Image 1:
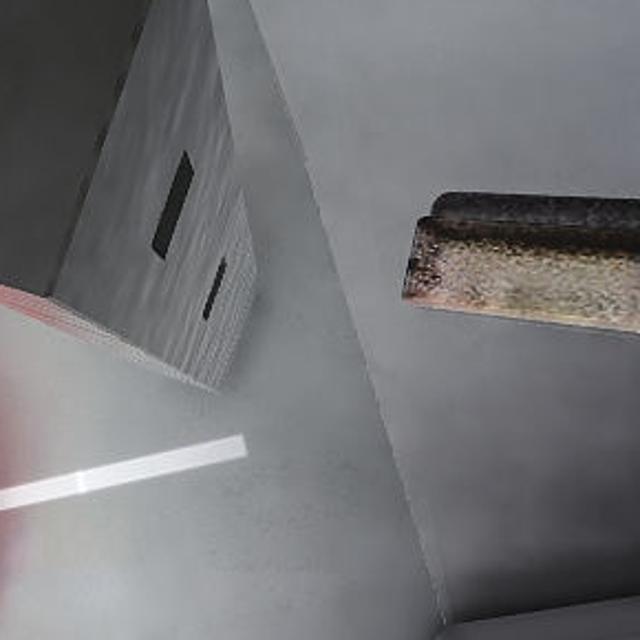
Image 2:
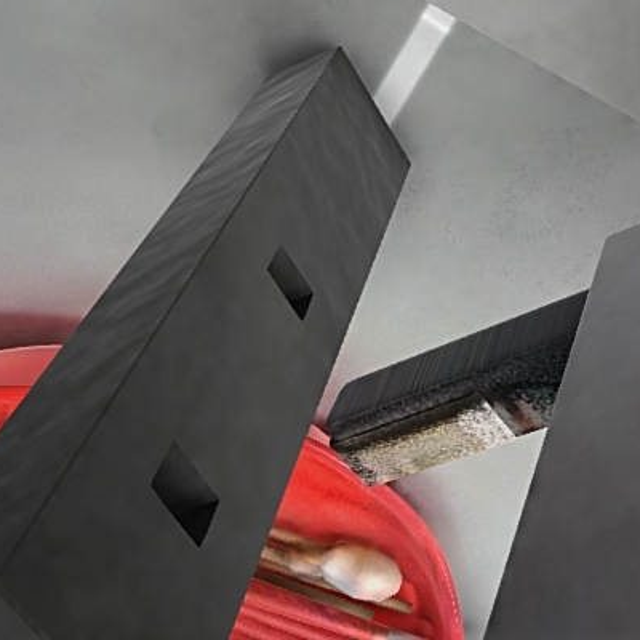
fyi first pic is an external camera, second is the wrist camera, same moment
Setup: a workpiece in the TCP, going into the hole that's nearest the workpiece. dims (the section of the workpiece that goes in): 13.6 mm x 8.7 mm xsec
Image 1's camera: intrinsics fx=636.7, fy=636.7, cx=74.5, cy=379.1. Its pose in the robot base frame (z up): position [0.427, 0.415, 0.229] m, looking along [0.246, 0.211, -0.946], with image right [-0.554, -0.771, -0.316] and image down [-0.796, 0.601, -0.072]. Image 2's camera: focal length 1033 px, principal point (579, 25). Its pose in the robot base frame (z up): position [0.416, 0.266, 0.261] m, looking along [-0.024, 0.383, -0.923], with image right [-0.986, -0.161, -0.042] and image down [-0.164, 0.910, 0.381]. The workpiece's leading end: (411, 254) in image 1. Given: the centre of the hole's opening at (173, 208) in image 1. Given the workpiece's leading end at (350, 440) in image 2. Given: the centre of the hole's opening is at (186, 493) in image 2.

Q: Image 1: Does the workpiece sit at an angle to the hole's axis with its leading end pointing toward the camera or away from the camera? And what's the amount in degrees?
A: 7° away

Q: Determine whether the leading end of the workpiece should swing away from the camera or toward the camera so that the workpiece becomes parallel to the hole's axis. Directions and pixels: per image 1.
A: Toward

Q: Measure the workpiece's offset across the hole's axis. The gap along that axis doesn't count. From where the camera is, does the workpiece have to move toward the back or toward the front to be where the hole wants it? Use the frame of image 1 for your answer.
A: back

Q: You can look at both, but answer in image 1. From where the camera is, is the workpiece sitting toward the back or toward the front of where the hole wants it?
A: front

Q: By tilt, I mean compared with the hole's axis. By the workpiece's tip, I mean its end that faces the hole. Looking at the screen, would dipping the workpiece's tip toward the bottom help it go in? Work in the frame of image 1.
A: No
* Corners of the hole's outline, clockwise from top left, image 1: (184, 146), (194, 173), (163, 263), (150, 246)
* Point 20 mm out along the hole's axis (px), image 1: (313, 242)
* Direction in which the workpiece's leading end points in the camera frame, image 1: [-0.87, -0.19, 0.46]
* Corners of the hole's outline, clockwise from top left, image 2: (173, 440), (221, 501), (199, 549), (149, 485)
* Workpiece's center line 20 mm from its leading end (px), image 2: (452, 403)
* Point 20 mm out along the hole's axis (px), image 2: (291, 457)
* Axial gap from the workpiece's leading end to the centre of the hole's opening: 31.8 mm
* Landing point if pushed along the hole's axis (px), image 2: (178, 499)
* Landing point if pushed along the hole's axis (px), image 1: (173, 197)

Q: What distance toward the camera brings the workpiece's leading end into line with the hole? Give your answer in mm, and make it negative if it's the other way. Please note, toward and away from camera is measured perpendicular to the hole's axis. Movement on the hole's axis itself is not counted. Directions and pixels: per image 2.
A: -2.1

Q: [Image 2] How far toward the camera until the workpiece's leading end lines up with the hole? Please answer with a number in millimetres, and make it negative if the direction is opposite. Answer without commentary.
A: -2.1

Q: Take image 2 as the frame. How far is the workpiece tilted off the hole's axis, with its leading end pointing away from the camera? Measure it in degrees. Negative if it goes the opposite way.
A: 11

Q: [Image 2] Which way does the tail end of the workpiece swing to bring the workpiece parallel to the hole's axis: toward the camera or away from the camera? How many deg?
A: 11° away
